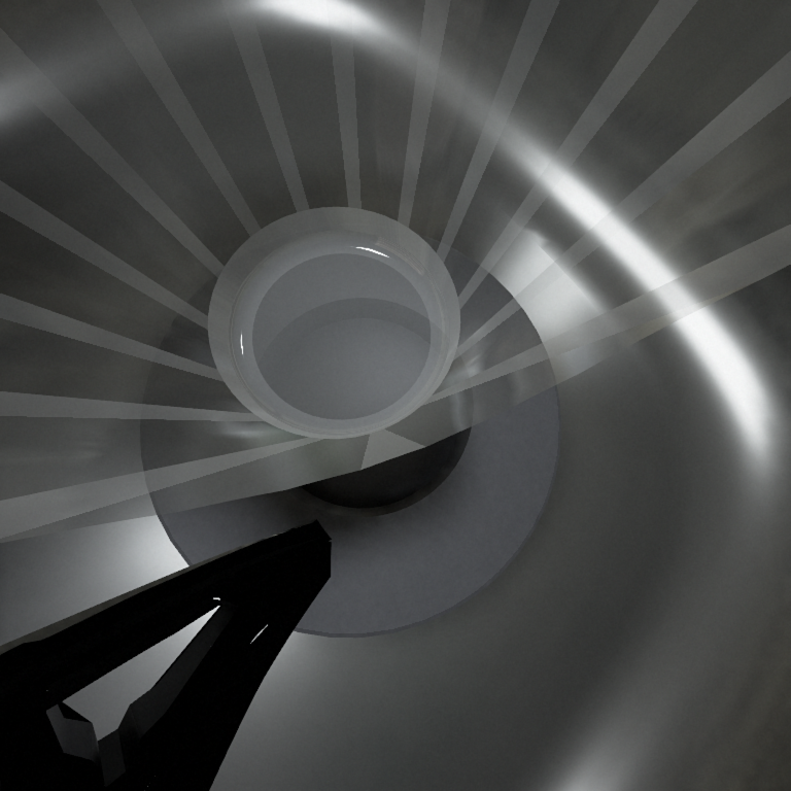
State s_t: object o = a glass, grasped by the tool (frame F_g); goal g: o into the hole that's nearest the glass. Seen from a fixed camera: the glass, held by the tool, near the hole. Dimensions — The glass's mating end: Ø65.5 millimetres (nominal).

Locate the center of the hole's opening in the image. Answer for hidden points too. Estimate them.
[365, 398]
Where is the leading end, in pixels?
[343, 331]
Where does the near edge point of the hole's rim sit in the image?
[384, 514]
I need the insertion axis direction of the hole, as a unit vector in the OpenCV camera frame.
[-0.09, 0.21, 0.97]
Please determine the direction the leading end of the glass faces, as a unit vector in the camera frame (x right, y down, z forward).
[-0.05, 0.19, 0.98]
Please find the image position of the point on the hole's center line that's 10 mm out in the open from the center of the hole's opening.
[364, 390]
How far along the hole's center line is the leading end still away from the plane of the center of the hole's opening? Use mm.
Unclear when looking along the axis: roughly 0 to 8 mm. A side view would settle it.
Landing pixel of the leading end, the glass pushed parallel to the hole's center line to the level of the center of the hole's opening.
[344, 335]
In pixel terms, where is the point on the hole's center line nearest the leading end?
[365, 396]
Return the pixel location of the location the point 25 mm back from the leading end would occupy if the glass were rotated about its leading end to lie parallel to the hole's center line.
[333, 281]
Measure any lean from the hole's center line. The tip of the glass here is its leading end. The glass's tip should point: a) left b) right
a
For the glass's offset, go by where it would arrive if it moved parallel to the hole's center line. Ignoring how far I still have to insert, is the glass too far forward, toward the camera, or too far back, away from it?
It's too far back.
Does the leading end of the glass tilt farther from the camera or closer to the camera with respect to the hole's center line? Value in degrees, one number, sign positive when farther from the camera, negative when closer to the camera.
0.6
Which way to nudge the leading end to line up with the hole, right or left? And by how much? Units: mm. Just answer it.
3.4 mm right
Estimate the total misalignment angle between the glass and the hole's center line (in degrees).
2.7
